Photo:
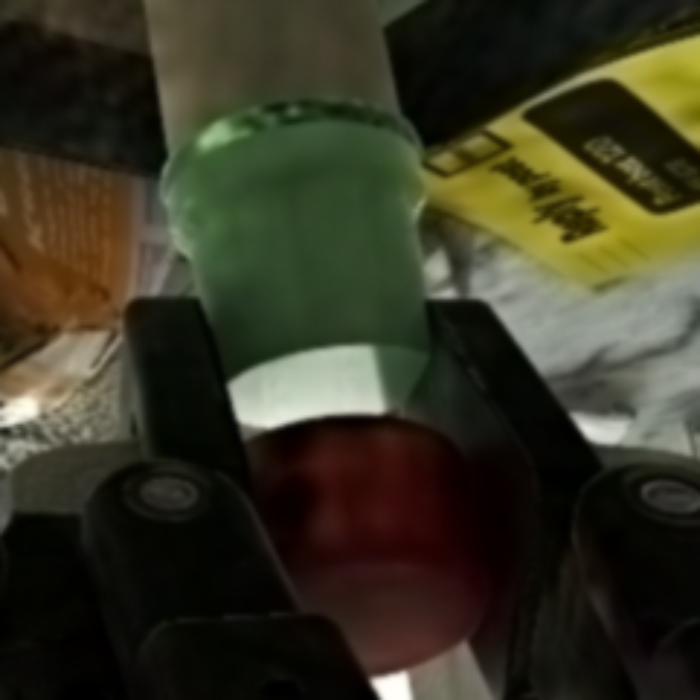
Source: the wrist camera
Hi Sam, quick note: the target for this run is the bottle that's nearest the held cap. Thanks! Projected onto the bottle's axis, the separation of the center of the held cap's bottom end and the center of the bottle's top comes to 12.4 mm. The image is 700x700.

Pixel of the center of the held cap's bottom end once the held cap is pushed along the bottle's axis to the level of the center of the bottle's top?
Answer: [306, 358]

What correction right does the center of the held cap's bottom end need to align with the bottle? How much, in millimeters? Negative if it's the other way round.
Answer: +1.4

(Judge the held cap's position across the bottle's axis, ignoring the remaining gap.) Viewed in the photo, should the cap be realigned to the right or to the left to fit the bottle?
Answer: Right

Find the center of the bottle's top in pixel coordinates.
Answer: [327, 389]

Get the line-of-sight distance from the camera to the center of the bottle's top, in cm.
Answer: 17.1 cm

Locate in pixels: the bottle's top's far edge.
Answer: [333, 426]

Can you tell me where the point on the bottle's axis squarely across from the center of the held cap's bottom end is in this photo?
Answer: [349, 514]

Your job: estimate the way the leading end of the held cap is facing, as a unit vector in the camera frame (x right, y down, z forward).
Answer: [-0.01, -0.76, 0.65]

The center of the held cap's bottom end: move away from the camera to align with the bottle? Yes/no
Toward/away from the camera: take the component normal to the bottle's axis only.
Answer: Yes

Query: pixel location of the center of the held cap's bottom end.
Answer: [328, 488]

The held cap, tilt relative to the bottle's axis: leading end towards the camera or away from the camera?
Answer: Away

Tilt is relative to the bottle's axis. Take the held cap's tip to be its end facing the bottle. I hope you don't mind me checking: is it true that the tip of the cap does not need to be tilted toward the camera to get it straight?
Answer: No

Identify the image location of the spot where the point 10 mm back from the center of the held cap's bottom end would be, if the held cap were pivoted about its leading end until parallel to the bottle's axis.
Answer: [347, 600]
